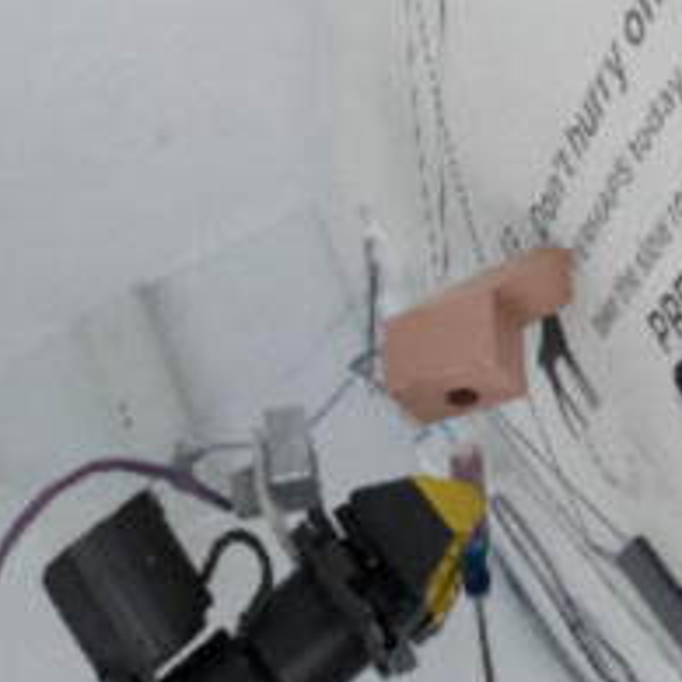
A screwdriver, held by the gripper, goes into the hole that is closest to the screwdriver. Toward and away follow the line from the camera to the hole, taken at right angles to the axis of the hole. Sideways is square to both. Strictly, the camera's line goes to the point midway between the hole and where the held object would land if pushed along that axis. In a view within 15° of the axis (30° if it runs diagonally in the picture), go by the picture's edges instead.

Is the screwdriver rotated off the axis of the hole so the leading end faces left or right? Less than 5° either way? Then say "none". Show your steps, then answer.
Leading end at [465, 445]
50 mm back along its center line: [471, 535]
If it were straight, that would be at [476, 536]
The difference has a component of 4.1 px left
At about 1.82 px/mm, that's 4.1 / 1.82 = 2.3 mm
Its tail end leans asin(2.3 / 50) = 3° that way, so its leading end points right
So: none

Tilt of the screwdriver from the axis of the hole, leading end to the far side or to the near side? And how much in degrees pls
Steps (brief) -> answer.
If it were straight, the screwdriver would be seen about 65° from end-on
It's seen about 63° from end-on
Its tail end leans 65 - 63 = 2° to the near side, so its leading end points to the far side
So: 2° to the far side
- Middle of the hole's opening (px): [462, 397]
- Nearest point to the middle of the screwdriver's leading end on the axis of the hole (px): [467, 449]
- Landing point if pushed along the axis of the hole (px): [461, 393]
